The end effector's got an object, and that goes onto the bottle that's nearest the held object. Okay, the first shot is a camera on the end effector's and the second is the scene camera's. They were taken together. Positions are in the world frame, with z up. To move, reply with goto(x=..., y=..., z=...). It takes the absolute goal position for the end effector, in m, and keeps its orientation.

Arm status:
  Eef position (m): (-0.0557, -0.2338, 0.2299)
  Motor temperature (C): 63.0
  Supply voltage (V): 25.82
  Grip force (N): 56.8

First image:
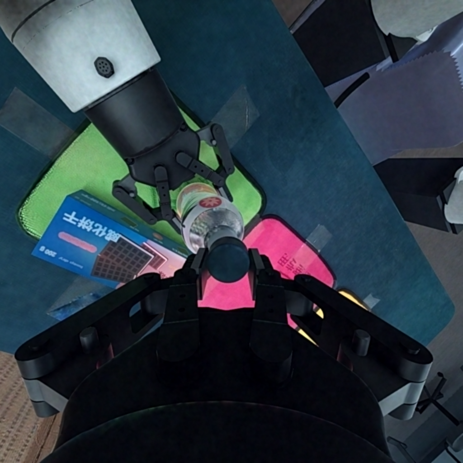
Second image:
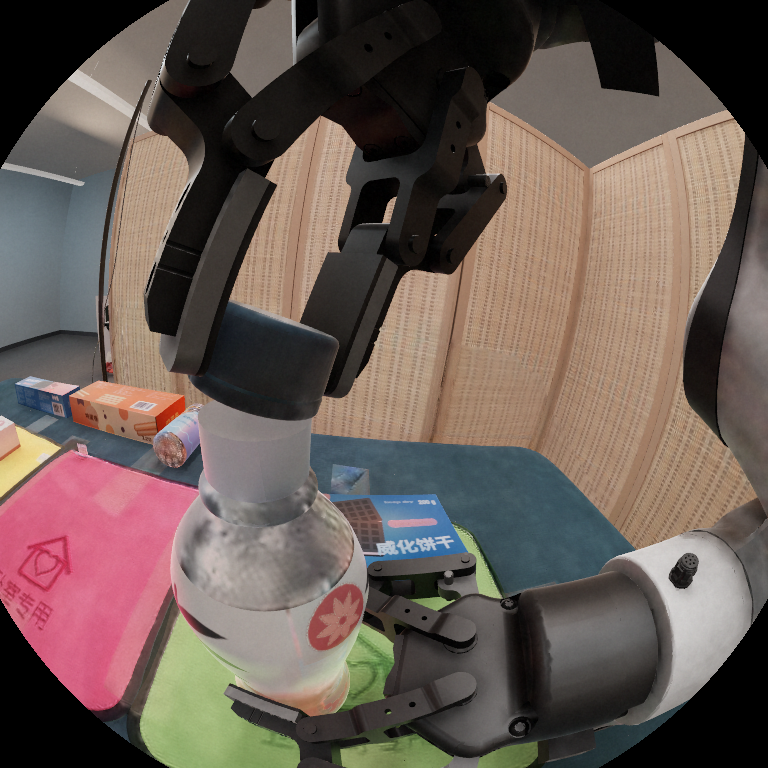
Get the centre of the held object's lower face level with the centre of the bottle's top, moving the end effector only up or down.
goto(x=-0.0557, y=-0.2338, z=0.2250)
